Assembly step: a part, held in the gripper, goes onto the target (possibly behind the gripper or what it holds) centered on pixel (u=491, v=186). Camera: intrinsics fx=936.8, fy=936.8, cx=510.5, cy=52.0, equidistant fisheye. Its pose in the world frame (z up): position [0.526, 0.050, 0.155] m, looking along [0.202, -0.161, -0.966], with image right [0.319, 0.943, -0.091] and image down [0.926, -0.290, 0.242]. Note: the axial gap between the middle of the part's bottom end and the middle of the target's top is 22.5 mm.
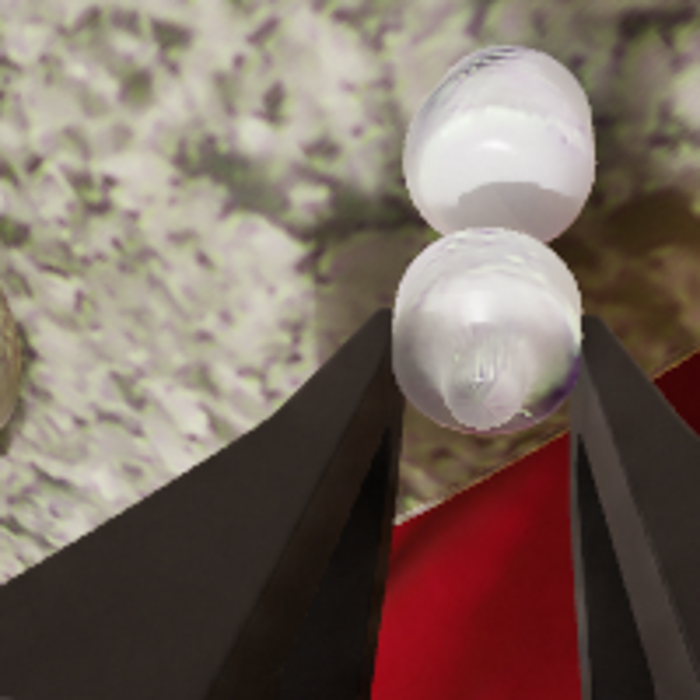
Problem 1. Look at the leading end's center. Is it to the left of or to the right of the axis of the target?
right
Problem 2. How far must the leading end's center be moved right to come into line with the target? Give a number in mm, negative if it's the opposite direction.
-4
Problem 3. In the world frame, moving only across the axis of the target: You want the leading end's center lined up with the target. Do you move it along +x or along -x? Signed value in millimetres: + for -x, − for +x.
7
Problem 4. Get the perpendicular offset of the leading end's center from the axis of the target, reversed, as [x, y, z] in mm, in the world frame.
[-7.4, 0.3, 0.0]
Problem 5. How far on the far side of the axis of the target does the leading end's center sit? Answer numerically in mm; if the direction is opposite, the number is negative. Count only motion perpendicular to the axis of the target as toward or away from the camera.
6
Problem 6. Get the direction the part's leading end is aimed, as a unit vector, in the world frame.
[-0.03, -0.07, -1.00]
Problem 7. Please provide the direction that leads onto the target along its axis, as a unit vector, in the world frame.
[0.00, 0.00, -1.00]
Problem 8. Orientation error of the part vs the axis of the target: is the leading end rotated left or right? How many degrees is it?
5° left
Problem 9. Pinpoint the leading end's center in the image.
(489, 306)
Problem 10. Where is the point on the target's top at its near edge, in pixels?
(505, 132)
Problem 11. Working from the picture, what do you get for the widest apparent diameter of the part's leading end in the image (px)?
183
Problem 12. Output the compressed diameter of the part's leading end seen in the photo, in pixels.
156
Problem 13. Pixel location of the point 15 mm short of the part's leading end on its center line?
(484, 372)
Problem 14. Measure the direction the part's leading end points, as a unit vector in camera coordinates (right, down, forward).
[0.01, -0.25, 0.97]
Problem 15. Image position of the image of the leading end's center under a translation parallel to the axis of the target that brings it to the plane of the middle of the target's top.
(506, 231)
